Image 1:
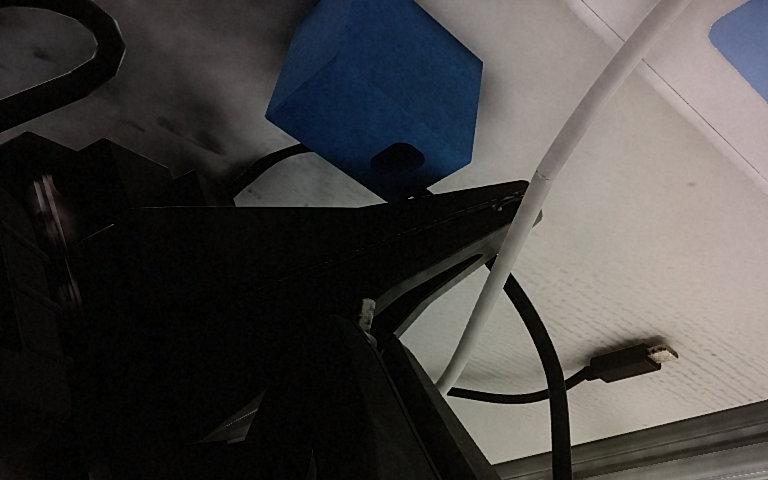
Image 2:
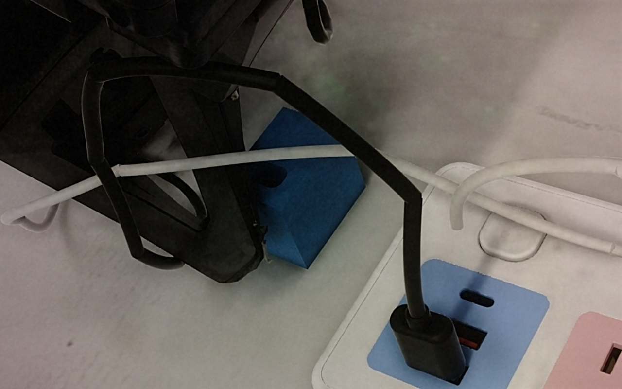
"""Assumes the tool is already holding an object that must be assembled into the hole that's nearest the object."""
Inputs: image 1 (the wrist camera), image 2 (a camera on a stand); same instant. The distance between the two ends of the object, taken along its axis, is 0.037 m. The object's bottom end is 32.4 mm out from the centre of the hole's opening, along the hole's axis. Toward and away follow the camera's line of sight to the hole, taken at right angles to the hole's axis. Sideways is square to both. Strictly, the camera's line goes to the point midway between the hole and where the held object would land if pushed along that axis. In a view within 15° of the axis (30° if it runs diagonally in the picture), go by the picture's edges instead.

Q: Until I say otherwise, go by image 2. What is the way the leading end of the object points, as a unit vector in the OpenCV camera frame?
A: [0.26, 0.62, 0.74]
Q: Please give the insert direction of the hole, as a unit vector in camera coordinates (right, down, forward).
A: [0.26, 0.62, 0.74]
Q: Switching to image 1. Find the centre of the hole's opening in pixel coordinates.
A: [397, 161]
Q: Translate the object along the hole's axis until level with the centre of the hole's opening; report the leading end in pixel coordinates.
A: [387, 166]
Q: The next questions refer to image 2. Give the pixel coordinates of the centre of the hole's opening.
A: [268, 174]
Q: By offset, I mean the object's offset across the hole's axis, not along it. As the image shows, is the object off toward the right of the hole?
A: No
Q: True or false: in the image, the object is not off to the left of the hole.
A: False
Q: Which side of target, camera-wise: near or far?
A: Far.
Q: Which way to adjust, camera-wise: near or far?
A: Near.
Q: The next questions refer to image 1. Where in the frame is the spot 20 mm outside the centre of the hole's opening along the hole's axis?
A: [380, 243]
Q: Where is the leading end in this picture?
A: [357, 306]
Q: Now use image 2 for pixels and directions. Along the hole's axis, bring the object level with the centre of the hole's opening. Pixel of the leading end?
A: [261, 171]
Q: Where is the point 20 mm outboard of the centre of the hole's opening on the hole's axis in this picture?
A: [247, 128]
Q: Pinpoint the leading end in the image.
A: [225, 94]
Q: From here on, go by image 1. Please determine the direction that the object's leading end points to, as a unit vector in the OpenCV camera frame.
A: [0.17, -0.80, 0.57]
